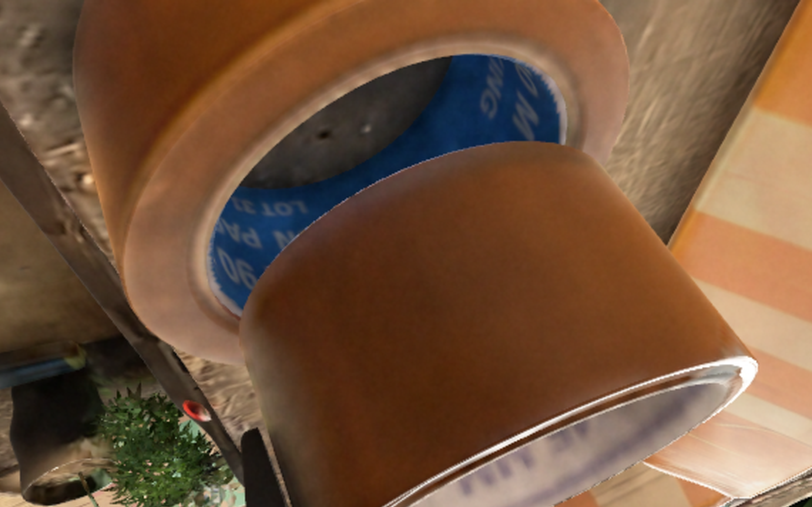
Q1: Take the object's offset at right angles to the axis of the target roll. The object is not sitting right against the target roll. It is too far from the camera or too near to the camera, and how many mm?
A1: Too far from the camera, by 19.6 mm.
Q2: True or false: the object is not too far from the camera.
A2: False
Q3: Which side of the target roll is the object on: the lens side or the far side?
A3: the far side
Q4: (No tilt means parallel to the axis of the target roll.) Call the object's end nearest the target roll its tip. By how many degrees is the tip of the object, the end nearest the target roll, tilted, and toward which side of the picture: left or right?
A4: 3° to the right
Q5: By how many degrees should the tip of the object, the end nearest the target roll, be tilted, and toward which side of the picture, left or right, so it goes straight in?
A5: 3° to the left
